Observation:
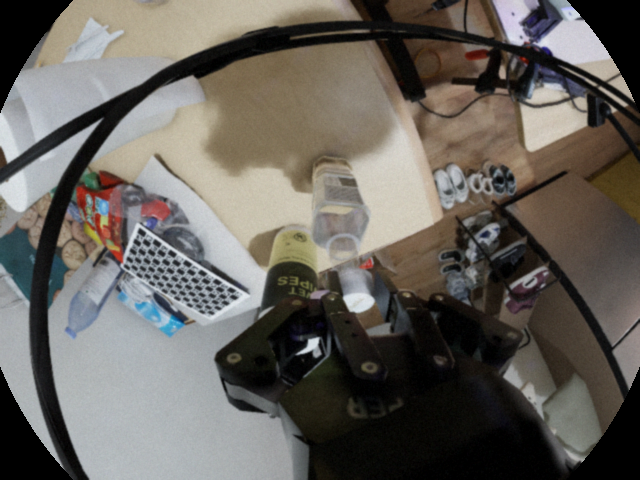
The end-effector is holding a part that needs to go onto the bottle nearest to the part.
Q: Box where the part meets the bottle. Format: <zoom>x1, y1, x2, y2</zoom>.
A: <zoom>280, 210, 390, 320</zoom>
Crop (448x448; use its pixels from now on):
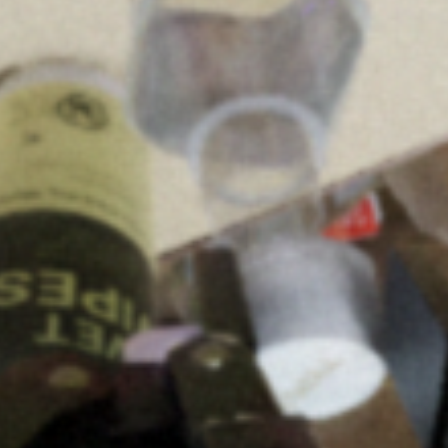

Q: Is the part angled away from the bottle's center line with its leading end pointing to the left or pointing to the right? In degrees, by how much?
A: 0 degrees

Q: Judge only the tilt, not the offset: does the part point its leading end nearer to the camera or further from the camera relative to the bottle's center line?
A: Nearer

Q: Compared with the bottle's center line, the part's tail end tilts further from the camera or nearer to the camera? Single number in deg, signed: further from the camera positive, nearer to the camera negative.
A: 7

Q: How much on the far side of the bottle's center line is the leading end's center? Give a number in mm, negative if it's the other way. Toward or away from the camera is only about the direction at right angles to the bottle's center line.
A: -3

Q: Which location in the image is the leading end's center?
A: [291, 287]

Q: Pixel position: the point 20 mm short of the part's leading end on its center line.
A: [304, 376]

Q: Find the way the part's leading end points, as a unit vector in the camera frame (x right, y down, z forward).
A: [-0.04, -0.69, 0.72]

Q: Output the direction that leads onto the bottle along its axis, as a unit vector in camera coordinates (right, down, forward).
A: [-0.01, -0.60, 0.80]

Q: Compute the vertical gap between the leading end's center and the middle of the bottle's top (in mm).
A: 26 mm

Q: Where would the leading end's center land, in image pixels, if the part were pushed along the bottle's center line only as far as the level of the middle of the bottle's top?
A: [278, 199]
